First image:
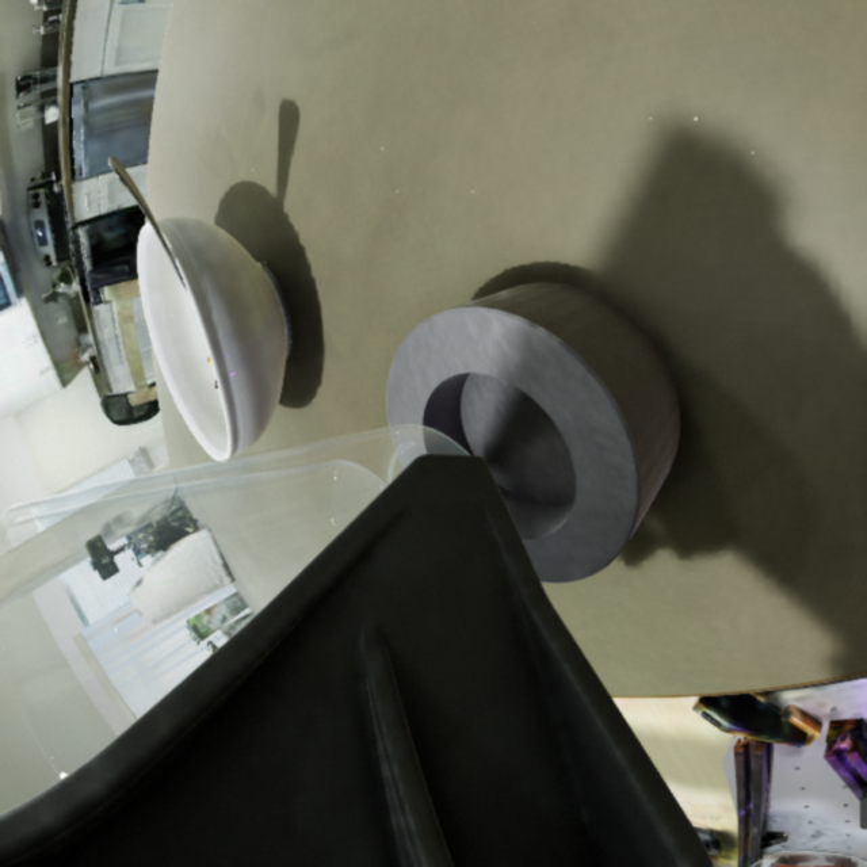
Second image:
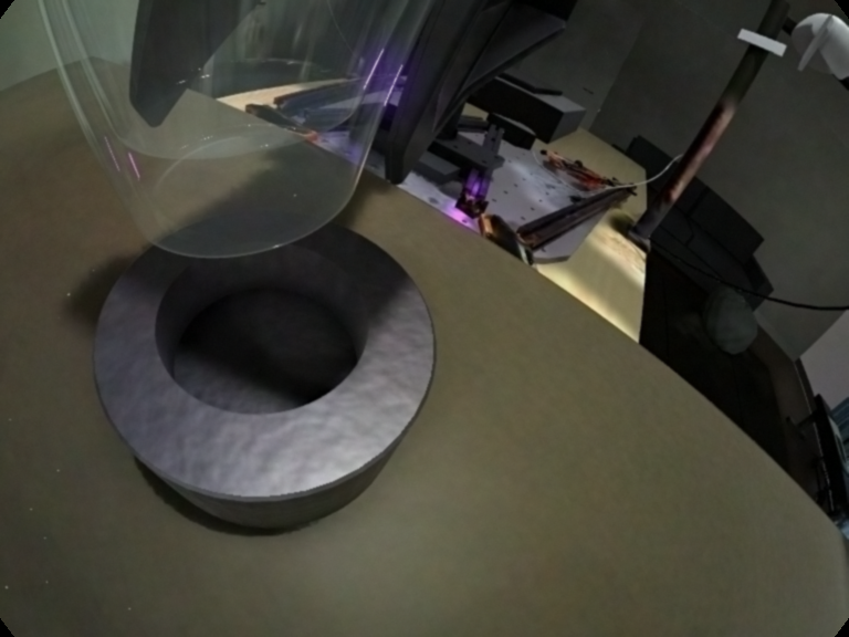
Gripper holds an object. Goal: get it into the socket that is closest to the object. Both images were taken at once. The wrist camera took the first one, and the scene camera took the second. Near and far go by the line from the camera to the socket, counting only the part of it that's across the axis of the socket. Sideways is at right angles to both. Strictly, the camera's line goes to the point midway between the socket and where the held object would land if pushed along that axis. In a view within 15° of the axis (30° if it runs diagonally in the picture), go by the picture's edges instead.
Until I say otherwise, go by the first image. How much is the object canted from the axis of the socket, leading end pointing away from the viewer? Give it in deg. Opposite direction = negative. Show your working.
If it were straight, the object would be seen about 58° from end-on
It's seen about 58° from end-on
Its rear end leans 58 - 58 = 0°
So: 0

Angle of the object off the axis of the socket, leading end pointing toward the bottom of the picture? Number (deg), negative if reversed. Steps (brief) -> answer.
Leading end at (441, 520)
50 mm back along its center line: (251, 625)
If it were straight, that would be at (268, 651)
The difference has a component of 30.7 px toward the top of the picture
At about 5.18 px/mm, that's 30.7 / 5.18 = 5.9 mm
Its rear end leans asin(5.9 / 50) = 7° that way, so its leading end points toward the bottom of the picture
So: 7

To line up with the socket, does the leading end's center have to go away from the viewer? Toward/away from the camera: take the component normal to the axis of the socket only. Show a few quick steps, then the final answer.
The first image: leading end at (441, 520), socket at (491, 462)
The second image: leading end at (242, 178), socket at (260, 311)
Let g be the gap along the axis, d the offset away from the first image's camera, and s the offset downward in the first image
s ≈ 3.8 mm
In the first image it looks 18.0 mm out along the axis: 0.75 g + 0.67 d - 0.01 s = 18.0
In the second image it looks 28.4 mm out along the axis: 0.66 g - 0.54 d + 0.52 s = 28.4
Solving: g = 32.4 mm, d = -9.3 mm
So: Yes

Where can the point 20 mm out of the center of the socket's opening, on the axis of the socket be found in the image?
(448, 496)

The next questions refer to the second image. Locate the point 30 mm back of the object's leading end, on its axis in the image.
(238, 39)

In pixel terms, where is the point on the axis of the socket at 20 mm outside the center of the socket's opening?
(258, 250)

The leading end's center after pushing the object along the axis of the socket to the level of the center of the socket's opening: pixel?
(246, 286)

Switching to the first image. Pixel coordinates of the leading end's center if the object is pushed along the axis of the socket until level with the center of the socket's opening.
(516, 458)
